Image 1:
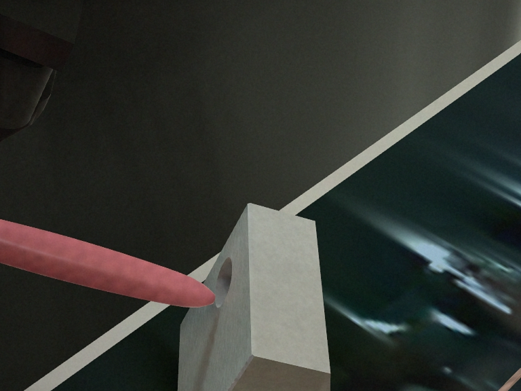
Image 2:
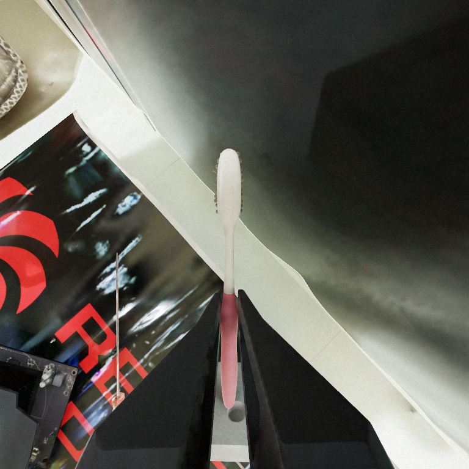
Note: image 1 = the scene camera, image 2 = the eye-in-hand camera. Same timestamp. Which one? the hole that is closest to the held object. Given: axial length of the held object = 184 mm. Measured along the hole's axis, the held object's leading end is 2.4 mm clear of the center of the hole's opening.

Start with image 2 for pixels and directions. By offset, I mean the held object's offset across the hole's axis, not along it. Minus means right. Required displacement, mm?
-6 mm
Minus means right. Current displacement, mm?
6 mm
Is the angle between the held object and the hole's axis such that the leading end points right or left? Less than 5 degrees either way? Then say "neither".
neither
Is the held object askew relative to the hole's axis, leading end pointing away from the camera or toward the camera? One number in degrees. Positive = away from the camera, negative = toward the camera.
1.2
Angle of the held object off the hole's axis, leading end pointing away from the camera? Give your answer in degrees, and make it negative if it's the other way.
1.2
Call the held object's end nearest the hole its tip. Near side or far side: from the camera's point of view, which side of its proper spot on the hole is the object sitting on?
Far side
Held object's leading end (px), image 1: [213, 299]
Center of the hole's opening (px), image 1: [223, 282]
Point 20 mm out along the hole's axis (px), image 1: [155, 265]
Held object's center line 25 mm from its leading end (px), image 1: [126, 275]
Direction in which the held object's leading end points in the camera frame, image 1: [0.92, 0.28, 0.29]
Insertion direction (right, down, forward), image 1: [0.92, 0.26, 0.28]
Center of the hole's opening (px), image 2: [236, 411]
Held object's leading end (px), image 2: [229, 407]
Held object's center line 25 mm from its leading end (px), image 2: [229, 386]
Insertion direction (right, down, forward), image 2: [0.00, 0.94, 0.33]
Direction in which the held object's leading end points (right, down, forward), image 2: [-0.01, 0.94, 0.35]
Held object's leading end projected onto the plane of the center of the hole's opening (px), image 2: [229, 408]
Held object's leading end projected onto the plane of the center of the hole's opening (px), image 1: [221, 301]
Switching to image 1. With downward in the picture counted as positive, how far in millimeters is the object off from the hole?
+5 mm
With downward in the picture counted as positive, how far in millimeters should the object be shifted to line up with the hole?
-5 mm
